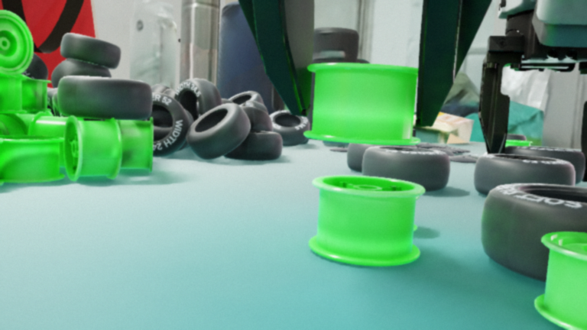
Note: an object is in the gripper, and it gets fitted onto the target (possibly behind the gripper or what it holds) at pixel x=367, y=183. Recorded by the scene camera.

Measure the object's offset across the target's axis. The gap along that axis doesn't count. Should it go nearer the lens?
No

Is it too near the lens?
Yes

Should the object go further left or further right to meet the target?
right

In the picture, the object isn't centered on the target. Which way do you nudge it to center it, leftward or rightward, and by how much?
Rightward, 3 mm

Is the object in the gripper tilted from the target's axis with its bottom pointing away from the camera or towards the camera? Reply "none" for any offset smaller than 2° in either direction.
none

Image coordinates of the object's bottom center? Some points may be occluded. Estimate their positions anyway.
[360, 139]

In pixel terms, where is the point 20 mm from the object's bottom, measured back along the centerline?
[365, 70]

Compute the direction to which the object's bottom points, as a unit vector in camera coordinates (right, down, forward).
[-0.05, 0.99, 0.13]

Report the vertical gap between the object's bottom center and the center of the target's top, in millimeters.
13 mm

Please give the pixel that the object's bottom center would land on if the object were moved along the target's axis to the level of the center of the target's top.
[357, 184]
